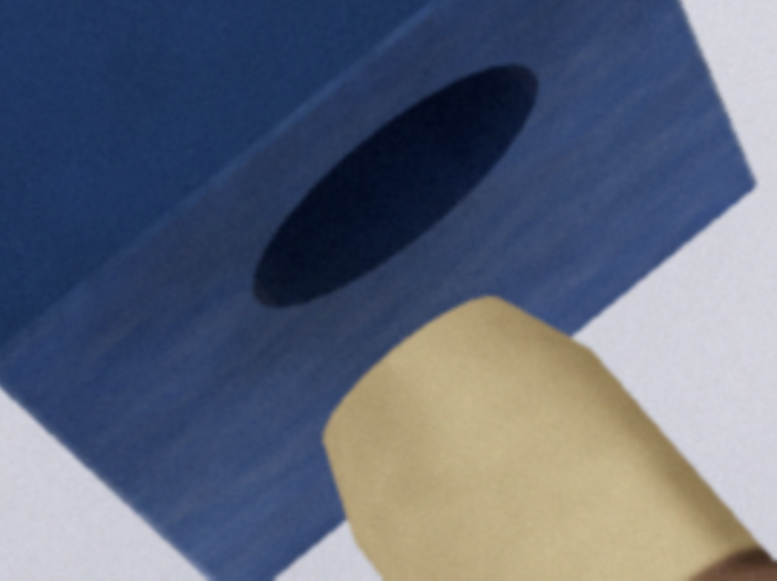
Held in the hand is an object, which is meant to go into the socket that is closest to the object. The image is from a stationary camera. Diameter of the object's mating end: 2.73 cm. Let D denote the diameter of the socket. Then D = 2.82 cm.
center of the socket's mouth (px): (396, 187)
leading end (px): (406, 363)
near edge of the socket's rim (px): (362, 142)
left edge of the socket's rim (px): (256, 301)
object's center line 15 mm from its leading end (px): (523, 507)
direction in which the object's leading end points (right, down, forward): [-0.61, -0.71, 0.35]
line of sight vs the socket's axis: 72 deg
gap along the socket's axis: 10 mm
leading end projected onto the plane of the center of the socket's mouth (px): (326, 264)
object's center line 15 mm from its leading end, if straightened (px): (522, 507)
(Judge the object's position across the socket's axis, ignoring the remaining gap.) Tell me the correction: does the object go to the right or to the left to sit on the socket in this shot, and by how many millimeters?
To the right, 8 millimeters
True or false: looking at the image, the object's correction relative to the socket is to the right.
True
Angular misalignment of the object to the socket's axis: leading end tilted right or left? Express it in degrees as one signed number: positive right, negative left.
0
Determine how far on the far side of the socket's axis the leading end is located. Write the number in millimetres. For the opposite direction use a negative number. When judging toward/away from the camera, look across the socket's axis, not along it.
4
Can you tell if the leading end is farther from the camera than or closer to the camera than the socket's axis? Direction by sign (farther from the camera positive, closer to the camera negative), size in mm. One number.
4
